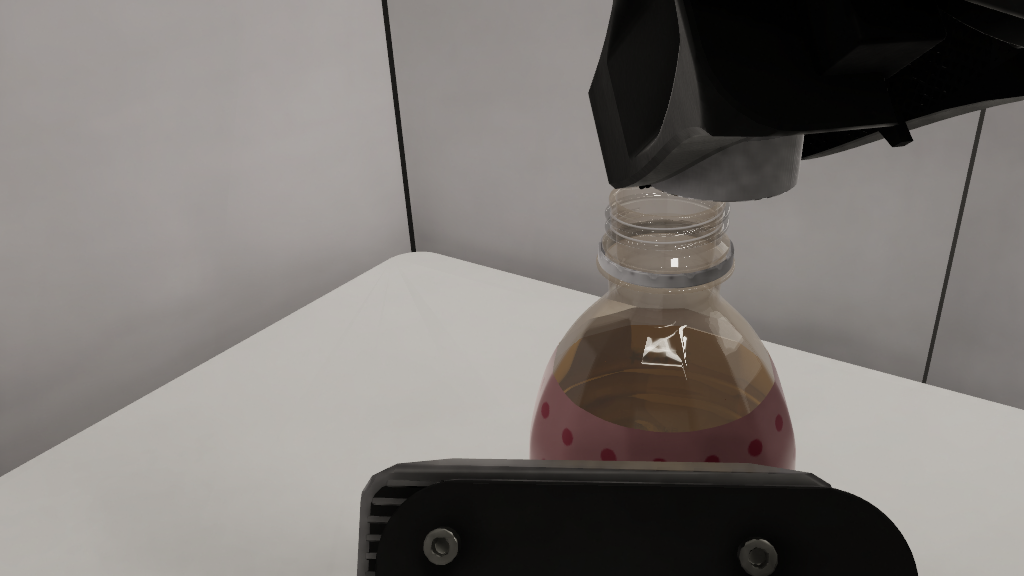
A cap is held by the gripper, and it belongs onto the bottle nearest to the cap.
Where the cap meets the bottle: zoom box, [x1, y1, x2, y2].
[590, 30, 960, 400]
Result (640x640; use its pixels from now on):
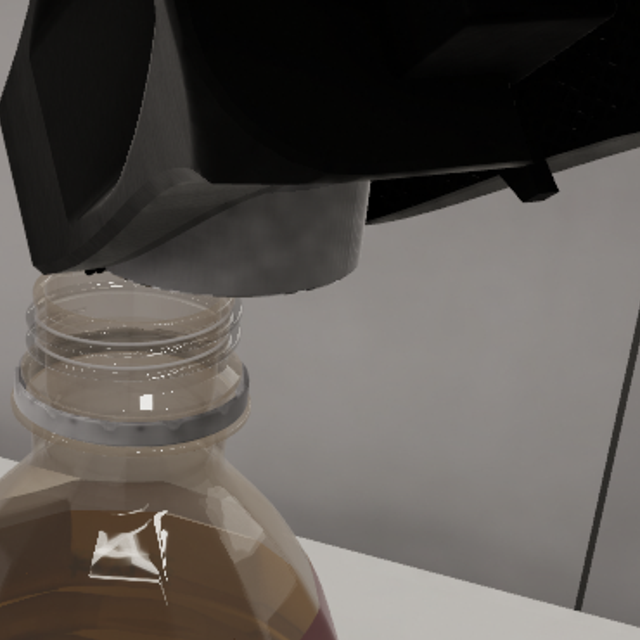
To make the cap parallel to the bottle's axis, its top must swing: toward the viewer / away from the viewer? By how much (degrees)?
1.0° toward
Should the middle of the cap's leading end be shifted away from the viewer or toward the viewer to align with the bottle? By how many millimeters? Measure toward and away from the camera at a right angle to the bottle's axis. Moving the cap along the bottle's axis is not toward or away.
12.7 mm away
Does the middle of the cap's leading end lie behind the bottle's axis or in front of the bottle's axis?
In front
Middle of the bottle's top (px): (131, 285)
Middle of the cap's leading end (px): (219, 250)
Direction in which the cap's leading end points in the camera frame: [0.03, 0.89, 0.45]
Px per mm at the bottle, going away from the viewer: 3.0
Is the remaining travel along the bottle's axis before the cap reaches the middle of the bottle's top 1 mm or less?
No
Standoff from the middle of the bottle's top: 9.4 mm
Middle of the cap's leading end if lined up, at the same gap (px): (134, 212)
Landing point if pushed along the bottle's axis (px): (214, 327)
